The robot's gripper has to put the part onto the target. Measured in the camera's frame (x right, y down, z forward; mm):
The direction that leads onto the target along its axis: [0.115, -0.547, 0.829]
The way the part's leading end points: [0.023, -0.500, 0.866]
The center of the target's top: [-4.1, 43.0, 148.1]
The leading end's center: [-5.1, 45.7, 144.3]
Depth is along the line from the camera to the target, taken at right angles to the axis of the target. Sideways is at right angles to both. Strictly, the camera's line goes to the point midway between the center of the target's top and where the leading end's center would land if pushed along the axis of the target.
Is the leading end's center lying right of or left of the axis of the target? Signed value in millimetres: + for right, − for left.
-0.4
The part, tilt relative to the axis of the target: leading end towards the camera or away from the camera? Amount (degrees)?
4 degrees away
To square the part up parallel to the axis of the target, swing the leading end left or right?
Right
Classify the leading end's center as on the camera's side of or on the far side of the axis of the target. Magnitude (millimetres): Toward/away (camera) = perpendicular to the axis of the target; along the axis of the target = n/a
0.2 mm to the far side
